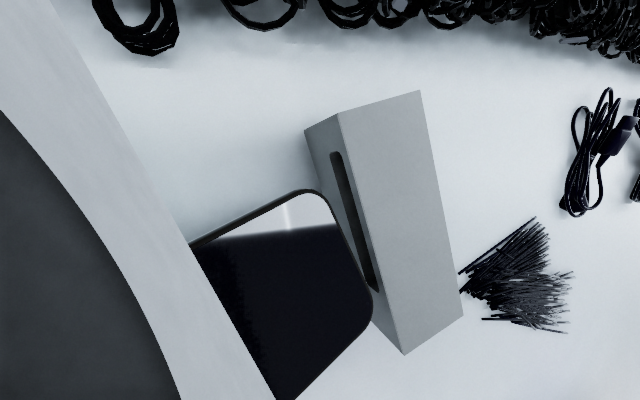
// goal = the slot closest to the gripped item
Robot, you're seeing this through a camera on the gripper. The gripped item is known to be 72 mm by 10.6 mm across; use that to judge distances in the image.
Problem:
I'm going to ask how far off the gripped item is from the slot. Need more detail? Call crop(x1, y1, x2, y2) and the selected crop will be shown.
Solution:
crop(160, 70, 490, 400)
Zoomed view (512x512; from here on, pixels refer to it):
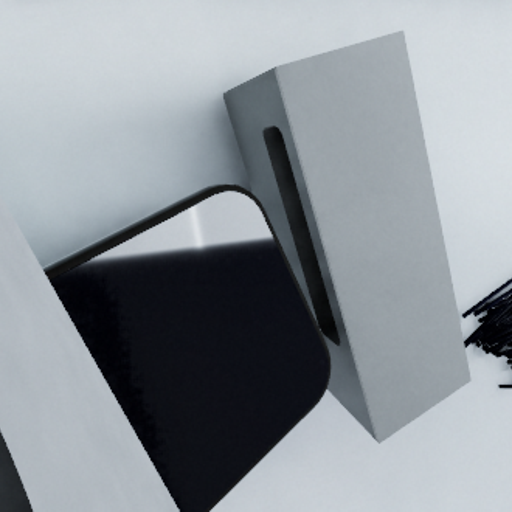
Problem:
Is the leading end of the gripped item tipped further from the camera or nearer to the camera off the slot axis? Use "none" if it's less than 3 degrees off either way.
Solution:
Further
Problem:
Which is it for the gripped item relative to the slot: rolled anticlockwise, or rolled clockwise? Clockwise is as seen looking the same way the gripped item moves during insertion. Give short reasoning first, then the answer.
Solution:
Across its leading end, its midline runs from (250, 191) to (326, 356)
Matched to the slot, that would run from (257, 191) to (318, 352)
So it's rolled about 8° anticlockwise
Final answer: Anticlockwise
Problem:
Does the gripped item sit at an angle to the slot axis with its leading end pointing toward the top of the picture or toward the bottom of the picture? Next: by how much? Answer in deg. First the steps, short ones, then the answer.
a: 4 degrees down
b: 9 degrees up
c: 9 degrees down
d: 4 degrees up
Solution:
Leading end at (289, 276)
50 mm back along its center line: (142, 384)
If it were straight, that would be at (129, 353)
The difference has a component of 30.5 px toward the bottom of the picture
At about 4.06 px/mm, that's 30.5 / 4.06 = 7.5 mm
Its tail end leans asin(7.5 / 50) = 9° that way, so its leading end points toward the top of the picture
Final answer: b
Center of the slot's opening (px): (302, 241)
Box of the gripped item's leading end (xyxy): [243, 189, 336, 360]
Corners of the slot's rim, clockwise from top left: (260, 127), (279, 124), (342, 349), (320, 331)
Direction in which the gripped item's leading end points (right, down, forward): [0.77, -0.43, 0.47]
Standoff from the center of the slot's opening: 9.3 mm
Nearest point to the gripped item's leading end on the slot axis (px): (277, 252)
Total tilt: 13 degrees
